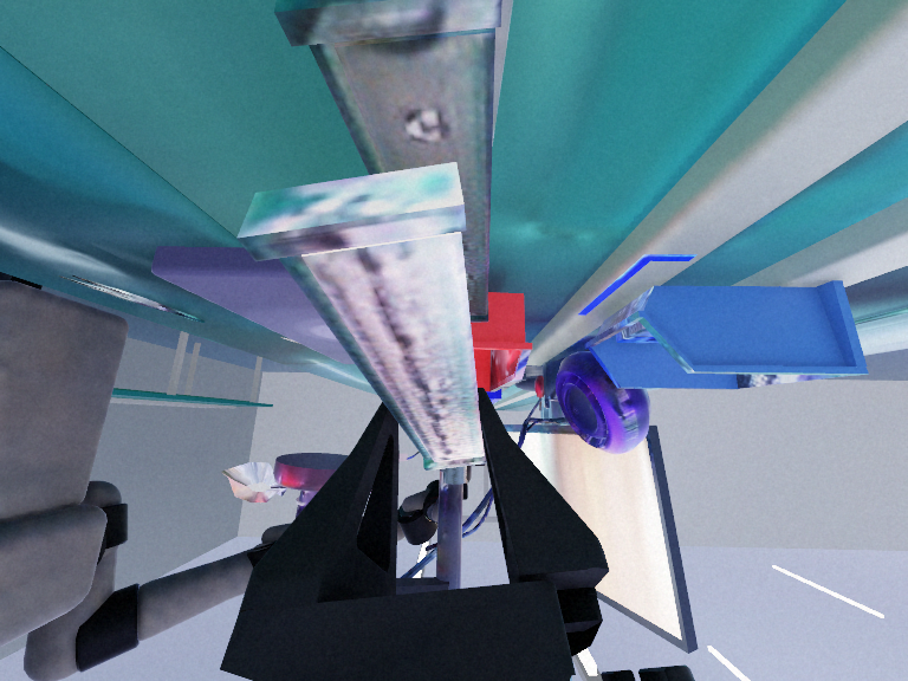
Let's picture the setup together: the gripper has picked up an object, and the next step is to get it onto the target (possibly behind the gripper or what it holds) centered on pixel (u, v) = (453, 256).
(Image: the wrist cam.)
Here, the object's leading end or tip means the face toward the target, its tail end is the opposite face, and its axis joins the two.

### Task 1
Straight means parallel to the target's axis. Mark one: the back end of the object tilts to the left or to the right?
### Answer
right
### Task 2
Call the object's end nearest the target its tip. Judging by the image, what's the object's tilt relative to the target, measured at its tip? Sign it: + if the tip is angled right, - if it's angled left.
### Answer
-5.3°
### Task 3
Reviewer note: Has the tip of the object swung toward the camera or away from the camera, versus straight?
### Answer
The tip has swung 20.1° away from the camera.
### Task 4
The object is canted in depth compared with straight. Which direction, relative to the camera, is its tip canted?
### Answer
Away from the camera
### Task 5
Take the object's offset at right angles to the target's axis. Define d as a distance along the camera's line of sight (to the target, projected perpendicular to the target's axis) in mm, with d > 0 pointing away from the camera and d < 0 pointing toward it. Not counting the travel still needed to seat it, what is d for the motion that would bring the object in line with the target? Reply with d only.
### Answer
-9.1
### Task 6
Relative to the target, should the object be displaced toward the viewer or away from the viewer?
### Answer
Toward the viewer
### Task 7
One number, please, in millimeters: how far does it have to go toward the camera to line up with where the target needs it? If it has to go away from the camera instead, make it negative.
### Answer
+9.1 mm
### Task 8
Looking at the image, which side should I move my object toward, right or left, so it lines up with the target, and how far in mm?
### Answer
Right, 8.0 mm
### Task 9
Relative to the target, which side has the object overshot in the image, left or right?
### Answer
Left
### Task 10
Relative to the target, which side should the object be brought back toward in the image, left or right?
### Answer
Right
